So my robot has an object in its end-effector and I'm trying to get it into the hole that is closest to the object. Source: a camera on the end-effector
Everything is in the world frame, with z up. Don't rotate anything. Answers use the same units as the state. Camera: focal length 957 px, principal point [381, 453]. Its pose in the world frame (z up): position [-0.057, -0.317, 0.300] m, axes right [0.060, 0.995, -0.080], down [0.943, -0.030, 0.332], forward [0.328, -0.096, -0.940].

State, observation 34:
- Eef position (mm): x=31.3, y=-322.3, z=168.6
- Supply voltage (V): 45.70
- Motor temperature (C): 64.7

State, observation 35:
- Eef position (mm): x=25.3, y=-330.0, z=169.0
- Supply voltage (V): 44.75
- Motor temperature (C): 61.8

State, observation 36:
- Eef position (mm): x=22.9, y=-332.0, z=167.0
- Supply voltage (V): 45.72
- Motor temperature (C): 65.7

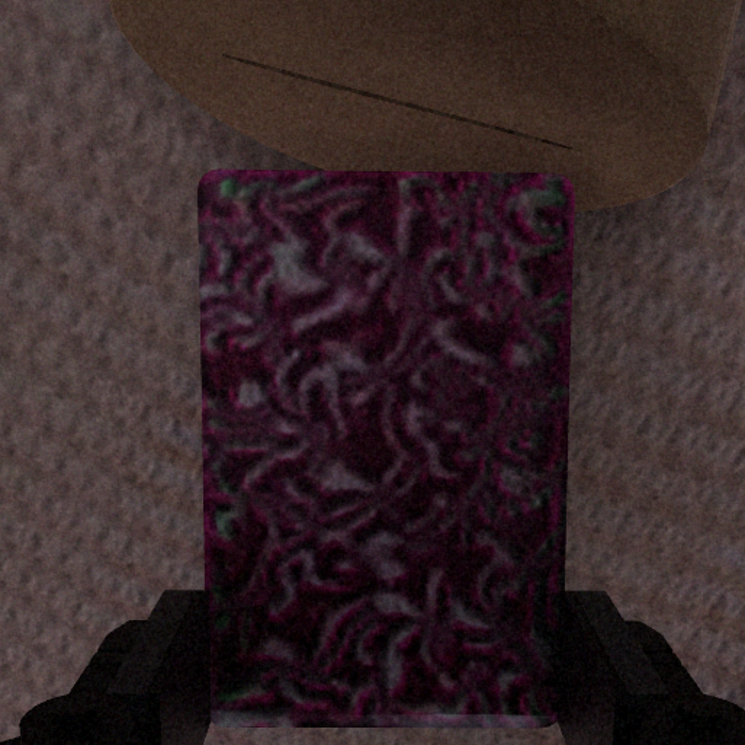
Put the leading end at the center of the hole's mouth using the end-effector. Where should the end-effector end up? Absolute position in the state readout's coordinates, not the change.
x=13.4, y=-329.6, z=158.2
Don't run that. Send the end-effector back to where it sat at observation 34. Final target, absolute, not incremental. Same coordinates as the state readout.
x=31.3, y=-322.3, z=168.6
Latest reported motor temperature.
65.7 C
